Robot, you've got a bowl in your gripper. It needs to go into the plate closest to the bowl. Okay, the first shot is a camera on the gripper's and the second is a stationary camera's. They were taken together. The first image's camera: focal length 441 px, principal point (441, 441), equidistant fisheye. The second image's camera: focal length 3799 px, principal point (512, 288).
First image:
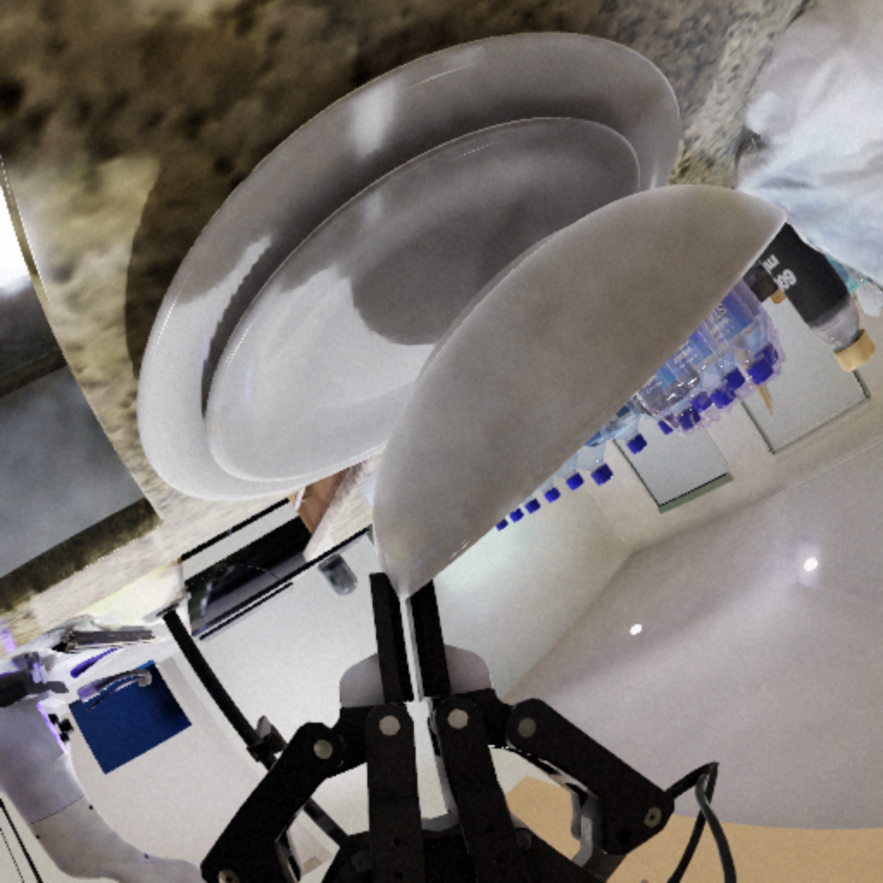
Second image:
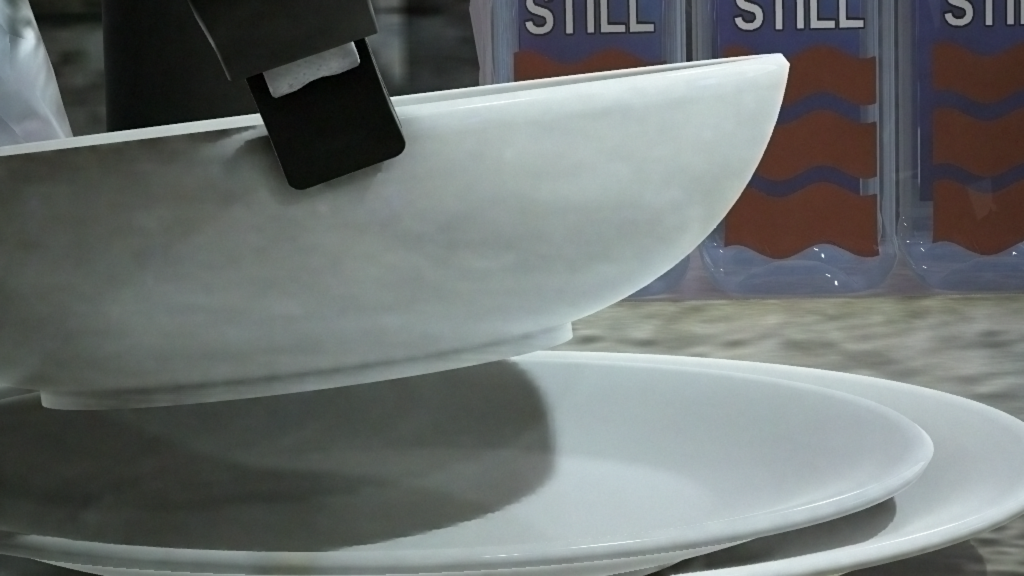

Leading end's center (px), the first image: (510, 328)
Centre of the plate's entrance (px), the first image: (451, 339)
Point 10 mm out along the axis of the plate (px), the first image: (465, 357)
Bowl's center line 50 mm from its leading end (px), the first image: (597, 415)
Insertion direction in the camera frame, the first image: [-0.57, -0.80, 0.15]
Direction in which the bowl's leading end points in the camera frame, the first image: [-0.66, -0.72, 0.20]
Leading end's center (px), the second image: (308, 368)
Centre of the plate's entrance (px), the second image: (391, 442)
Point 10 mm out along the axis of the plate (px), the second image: (390, 393)
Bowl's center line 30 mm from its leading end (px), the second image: (289, 222)
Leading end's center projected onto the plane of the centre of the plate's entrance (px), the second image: (310, 431)
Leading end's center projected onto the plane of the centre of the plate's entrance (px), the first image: (491, 305)

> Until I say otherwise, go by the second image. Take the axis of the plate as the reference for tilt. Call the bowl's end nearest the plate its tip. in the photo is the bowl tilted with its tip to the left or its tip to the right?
right

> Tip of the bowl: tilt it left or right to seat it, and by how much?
Left by 6°

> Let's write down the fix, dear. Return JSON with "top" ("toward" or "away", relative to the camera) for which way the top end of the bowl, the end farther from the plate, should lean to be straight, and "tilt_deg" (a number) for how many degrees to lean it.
{"top": "toward", "tilt_deg": 5}

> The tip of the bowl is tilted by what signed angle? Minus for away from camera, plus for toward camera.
+5°

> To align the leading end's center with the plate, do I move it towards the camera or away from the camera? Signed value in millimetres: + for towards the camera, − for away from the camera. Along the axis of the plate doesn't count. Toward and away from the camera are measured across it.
+15

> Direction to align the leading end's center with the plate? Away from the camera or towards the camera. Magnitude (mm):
Towards, 15 mm

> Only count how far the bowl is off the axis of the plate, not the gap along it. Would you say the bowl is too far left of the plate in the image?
Yes

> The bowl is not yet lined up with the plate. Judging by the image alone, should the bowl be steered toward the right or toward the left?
Toward the right
